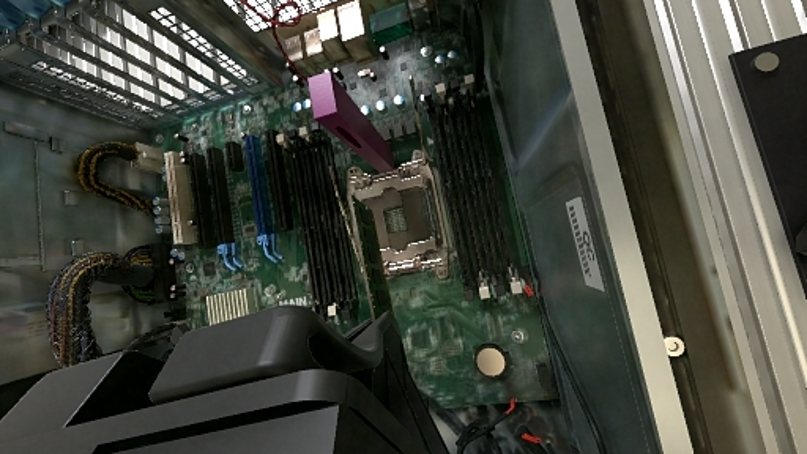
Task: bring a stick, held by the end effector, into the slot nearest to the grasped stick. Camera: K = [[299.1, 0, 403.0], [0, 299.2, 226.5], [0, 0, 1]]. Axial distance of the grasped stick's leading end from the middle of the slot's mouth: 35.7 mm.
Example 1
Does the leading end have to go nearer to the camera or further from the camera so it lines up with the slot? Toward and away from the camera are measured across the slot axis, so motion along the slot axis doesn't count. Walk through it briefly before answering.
Leading end at (361, 203), slot at (349, 138)
Gap along the axis ≈ 35.7 mm
Pushed straight in, it lands at (350, 142)
Its miss has a component of 4.5 px further from the camera
Scale that way ≈ 0.74 px/mm
Offset = 4.5 / 0.74 = 6.1 mm
Answer: nearer
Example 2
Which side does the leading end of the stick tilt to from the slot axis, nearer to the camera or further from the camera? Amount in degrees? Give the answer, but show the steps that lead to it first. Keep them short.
If it were straight, the stick would be seen about 78° from end-on
It's seen about 68° from end-on
Its back end leans 78 - 68 = 10° nearer to the camera, so its leading end points further from the camera
Answer: further, 10°
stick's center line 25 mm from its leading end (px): (370, 246)
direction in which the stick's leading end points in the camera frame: [-0.22, -0.94, 0.27]
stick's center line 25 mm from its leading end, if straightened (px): (369, 247)
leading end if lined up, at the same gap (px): (361, 201)
